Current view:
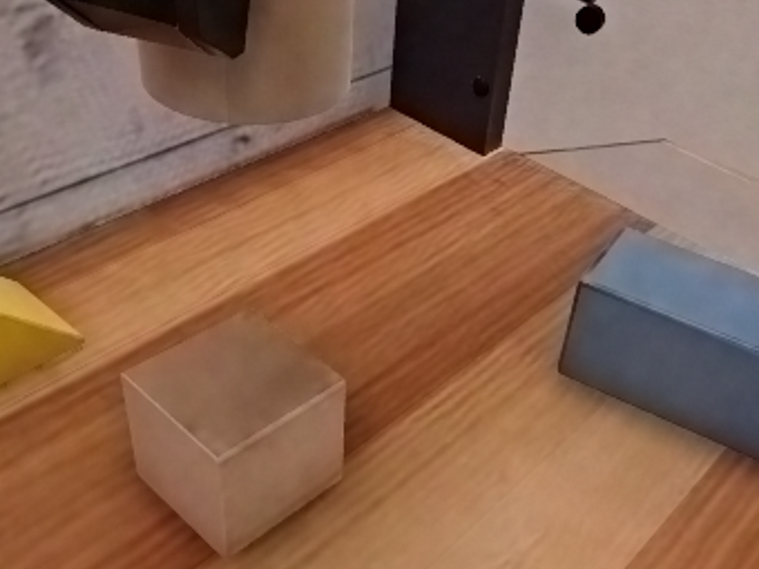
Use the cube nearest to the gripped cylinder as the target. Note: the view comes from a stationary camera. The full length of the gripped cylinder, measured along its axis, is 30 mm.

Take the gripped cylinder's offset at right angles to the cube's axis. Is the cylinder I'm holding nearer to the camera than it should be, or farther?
It's nearer than it should be.
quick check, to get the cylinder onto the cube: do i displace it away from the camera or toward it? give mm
away from the camera, 3.8 mm
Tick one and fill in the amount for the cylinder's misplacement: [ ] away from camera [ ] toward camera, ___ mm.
Toward camera, 3.8 mm
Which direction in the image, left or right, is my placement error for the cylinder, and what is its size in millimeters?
Right, 4.4 mm
